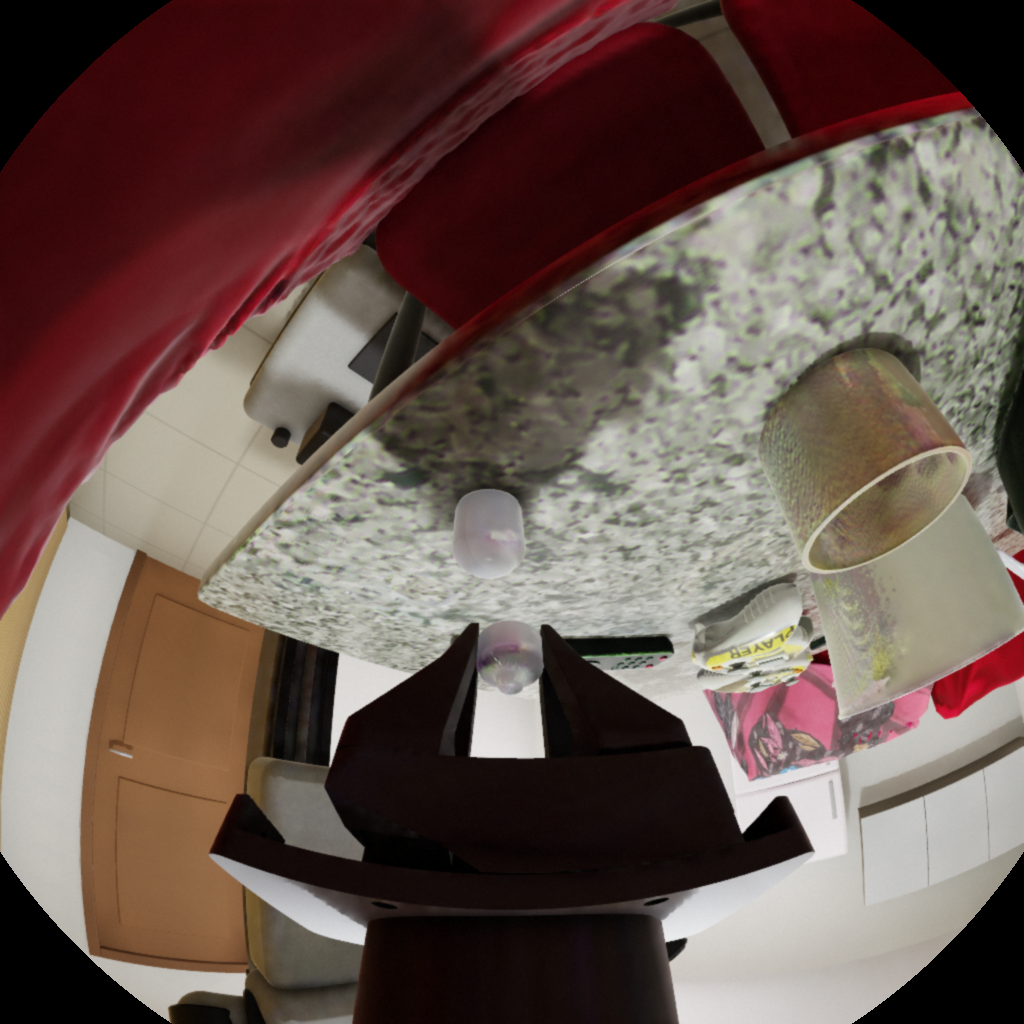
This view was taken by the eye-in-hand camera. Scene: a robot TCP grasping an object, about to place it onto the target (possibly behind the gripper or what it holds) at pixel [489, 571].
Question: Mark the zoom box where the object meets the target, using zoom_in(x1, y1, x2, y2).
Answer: zoom_in(390, 520, 610, 740)
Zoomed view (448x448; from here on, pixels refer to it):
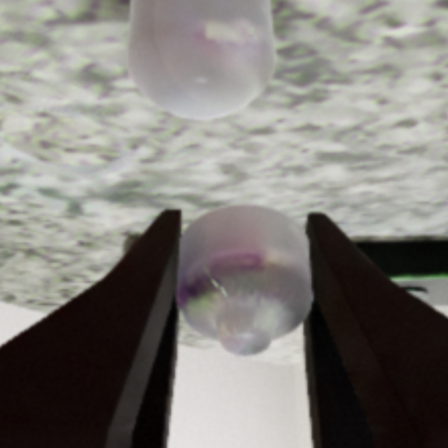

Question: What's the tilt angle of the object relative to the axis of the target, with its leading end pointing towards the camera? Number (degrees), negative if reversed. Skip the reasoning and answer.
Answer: -27

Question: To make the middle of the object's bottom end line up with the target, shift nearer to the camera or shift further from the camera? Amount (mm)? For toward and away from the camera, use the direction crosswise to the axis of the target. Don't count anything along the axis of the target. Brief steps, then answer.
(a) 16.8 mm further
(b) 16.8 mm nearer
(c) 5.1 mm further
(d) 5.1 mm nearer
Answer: Leading end at (243, 249), target at (201, 103)
Gap along the axis ≈ 31.1 mm
Pushed straight on, it lands at (237, 90)
Its miss has a component of 12.5 px nearer to the camera
Scale that way ≈ 2.45 px/mm
Offset = 12.5 / 2.45 = 5.1 mm
Answer: c

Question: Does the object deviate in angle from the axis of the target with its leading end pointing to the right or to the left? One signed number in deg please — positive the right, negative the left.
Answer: 1

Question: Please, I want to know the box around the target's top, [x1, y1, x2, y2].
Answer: [157, 82, 245, 123]

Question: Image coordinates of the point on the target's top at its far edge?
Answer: (202, 123)

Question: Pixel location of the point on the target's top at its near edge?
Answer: (200, 82)

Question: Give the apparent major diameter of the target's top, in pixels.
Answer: 88 px

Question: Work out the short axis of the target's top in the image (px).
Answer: 40 px

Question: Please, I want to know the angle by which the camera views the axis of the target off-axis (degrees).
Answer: 63°

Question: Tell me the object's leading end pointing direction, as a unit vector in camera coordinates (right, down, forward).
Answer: [-0.02, -0.46, 0.89]

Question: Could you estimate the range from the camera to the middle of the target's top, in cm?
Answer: 16.6 cm

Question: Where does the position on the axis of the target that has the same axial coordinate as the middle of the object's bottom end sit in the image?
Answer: (203, 259)
